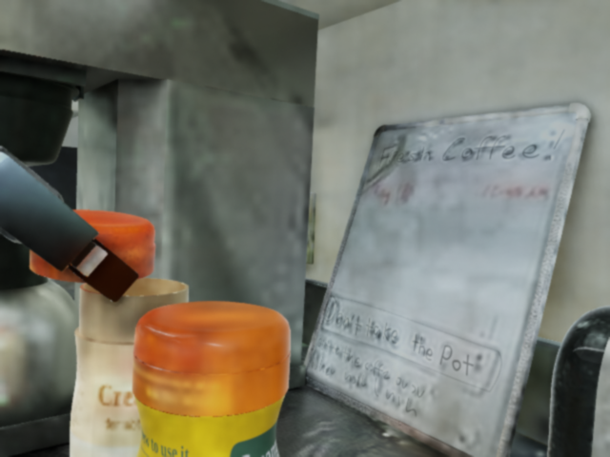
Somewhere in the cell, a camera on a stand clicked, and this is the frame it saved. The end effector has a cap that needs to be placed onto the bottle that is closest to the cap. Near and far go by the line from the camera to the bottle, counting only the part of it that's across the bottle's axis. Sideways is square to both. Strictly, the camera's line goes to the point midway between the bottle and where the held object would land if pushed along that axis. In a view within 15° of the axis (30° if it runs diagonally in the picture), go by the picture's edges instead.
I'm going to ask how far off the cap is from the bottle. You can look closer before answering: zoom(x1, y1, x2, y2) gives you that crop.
zoom(0, 110, 270, 380)
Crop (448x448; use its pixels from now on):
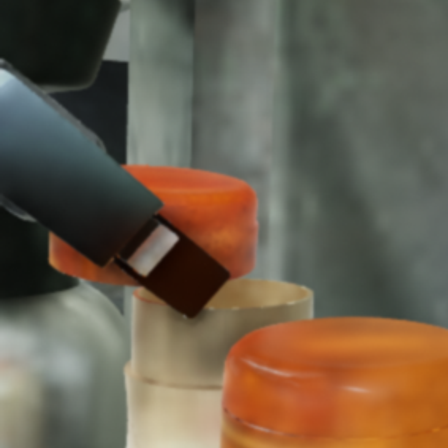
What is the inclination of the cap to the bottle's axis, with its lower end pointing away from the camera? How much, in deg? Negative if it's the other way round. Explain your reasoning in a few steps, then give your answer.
If it were straight, the cap would be seen about 82° from end-on
It's seen about 75° from end-on
Its tail end leans 82 - 75 = 7° towards the camera, so its lower end points away from the camera
Answer: 7
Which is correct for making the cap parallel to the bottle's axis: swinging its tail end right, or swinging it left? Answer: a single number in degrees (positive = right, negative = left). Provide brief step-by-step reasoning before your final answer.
Lower end at [156, 260]
30 mm back along its center line: [161, 186]
If it were straight, that would be at [158, 185]
The difference has a component of 2.8 px right
At about 2.76 px/mm, that's 2.8 / 2.76 = 1.0 mm
Its tail end leans asin(1.0 / 30) = 2° that way, so its lower end points left
Answer: -2
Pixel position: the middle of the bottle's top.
[226, 291]
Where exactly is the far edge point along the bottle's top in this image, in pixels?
[223, 277]
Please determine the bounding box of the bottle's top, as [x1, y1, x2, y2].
[134, 277, 312, 308]
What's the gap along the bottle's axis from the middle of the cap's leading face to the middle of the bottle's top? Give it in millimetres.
12.4 mm
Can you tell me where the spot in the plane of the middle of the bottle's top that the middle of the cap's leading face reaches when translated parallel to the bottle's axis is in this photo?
[155, 291]
